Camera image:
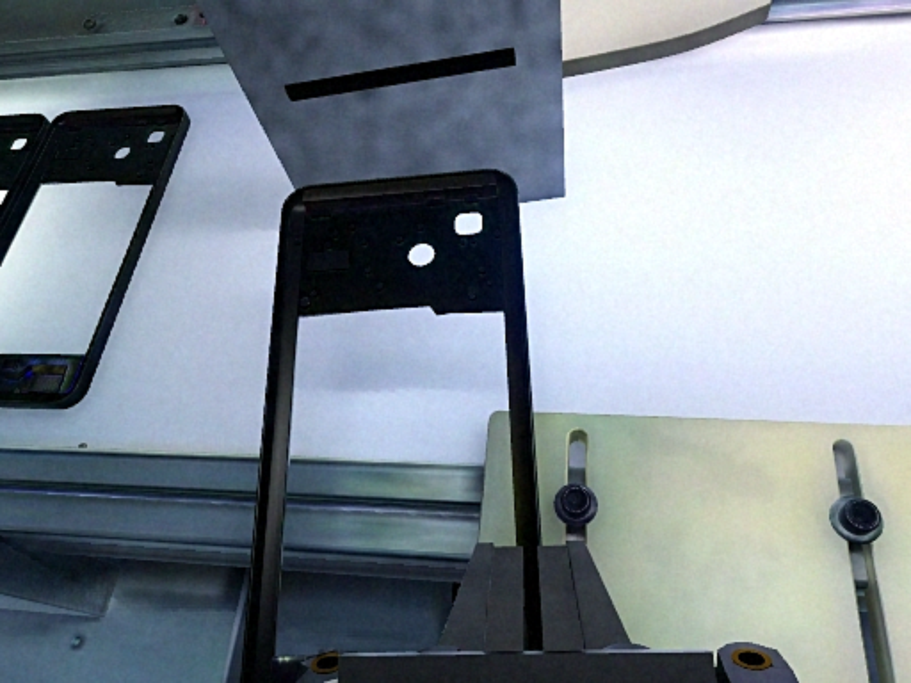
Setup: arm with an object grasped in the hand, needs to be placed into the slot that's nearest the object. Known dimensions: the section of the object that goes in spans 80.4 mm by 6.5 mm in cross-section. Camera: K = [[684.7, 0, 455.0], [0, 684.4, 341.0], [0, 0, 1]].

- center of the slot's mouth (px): x=398, y=75
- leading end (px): x=399, y=181
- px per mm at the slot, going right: 2.9
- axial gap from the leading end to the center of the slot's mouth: 35 mm
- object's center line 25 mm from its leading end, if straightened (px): x=399, y=239
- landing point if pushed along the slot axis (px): x=398, y=110

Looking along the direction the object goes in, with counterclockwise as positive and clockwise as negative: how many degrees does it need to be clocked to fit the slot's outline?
2°

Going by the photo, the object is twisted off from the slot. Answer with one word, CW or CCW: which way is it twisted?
CW

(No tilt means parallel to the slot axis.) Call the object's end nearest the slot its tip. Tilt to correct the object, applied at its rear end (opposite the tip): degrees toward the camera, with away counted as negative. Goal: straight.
8°

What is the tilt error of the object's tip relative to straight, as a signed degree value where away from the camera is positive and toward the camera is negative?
-8°

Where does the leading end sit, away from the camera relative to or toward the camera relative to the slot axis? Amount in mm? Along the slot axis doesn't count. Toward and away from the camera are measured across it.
16 mm away

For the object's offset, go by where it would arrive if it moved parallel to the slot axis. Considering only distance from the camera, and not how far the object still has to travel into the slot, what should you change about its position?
Move it closer to the camera
